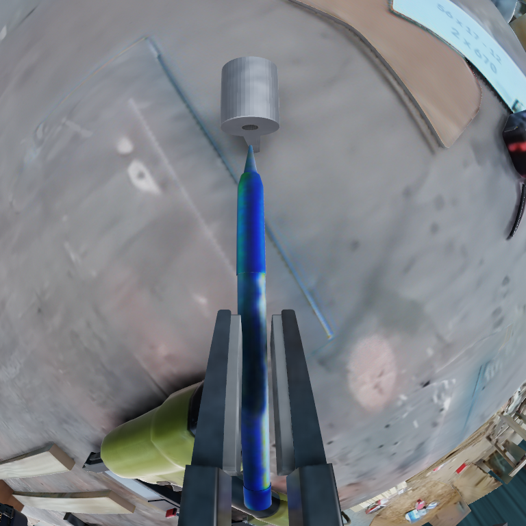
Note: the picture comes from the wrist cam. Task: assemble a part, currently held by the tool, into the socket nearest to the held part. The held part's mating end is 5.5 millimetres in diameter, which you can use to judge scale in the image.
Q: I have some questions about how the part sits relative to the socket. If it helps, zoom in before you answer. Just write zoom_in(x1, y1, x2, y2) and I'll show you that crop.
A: zoom_in(200, 80, 320, 200)
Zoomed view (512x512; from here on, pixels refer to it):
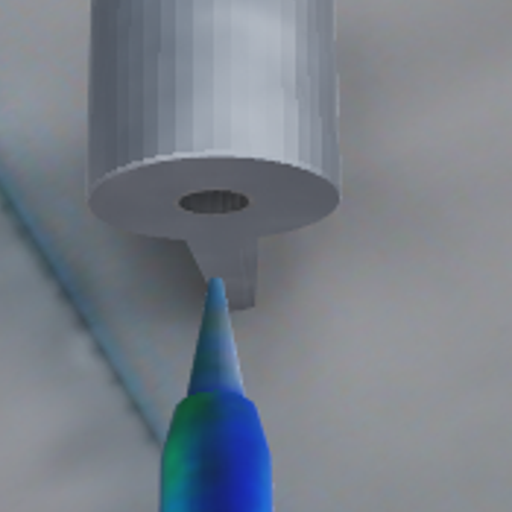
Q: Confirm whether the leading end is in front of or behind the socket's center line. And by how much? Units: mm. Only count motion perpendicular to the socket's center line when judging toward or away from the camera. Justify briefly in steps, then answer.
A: Leading end at [215, 281], socket at [214, 202]
Gap along the axis ≈ 12.2 mm
Pushed straight in, it lands at [214, 183]
Its miss has a component of 19.0 px toward the viewer
Scale that way ≈ 2.9 px/mm
Offset = 19.0 / 2.9 = 6.6 mm
Answer: in front, 6.6 mm
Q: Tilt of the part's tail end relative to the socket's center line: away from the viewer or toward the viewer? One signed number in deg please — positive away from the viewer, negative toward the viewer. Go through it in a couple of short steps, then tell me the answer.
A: If it were straight, the part would be seen about 74° from end-on
It's seen about 49° from end-on
Its tail end leans 74 - 49 = 25° toward the viewer, so its leading end points away from the viewer
Answer: -25
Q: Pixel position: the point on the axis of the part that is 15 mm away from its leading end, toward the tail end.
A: [215, 387]
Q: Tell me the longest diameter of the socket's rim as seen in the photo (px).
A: 71 px
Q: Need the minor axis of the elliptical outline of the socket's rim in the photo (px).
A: 24 px
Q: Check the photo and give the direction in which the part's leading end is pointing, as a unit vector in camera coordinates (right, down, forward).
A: [-0.02, -0.97, 0.25]
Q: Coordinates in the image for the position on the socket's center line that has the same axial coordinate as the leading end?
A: [215, 296]
